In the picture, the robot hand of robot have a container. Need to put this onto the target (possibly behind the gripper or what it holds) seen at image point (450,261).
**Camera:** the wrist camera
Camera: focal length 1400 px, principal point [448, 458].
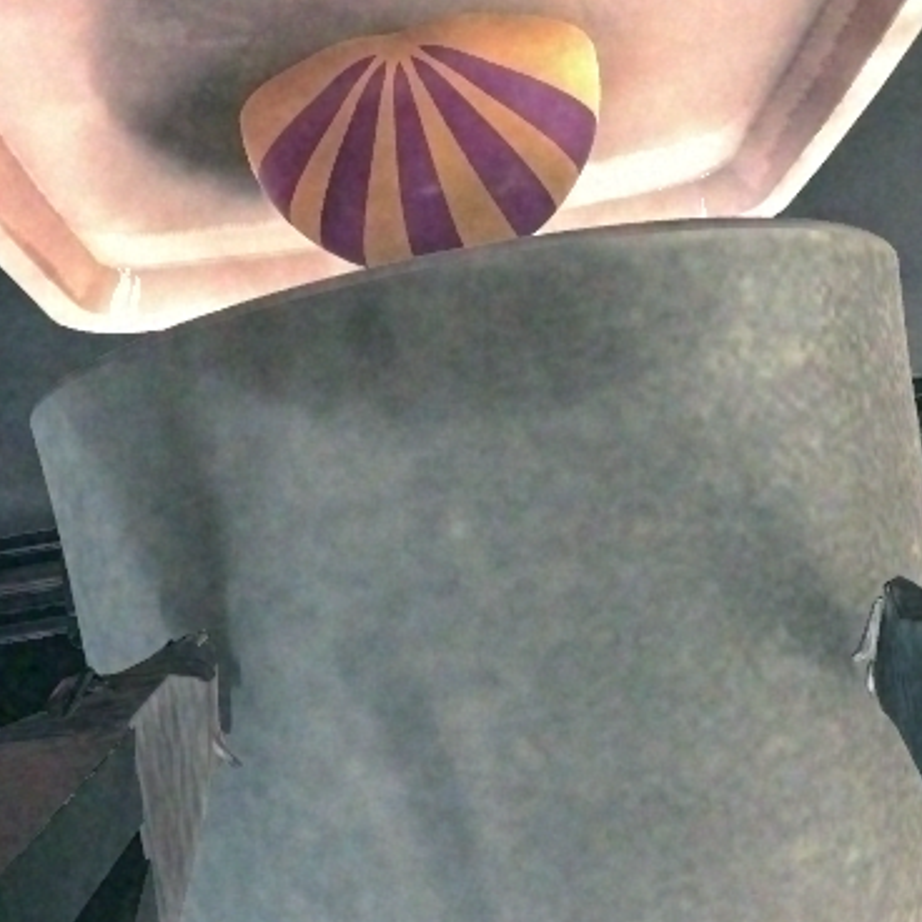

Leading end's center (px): [466, 348]
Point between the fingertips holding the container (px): [544, 644]
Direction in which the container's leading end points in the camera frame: [-0.18, -0.98, 0.11]
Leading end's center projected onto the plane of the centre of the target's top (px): [448, 248]
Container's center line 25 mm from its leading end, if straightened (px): [497, 513]
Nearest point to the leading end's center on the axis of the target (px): [468, 358]

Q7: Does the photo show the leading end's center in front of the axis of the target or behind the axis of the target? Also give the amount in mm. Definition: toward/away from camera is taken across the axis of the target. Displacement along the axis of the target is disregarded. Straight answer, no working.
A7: 6.1 mm in front

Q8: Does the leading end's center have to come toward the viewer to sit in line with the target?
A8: No

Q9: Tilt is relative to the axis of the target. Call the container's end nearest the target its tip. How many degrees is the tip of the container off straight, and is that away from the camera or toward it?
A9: 5°, toward the camera

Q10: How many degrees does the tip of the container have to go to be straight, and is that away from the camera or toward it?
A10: 5°, away from the camera
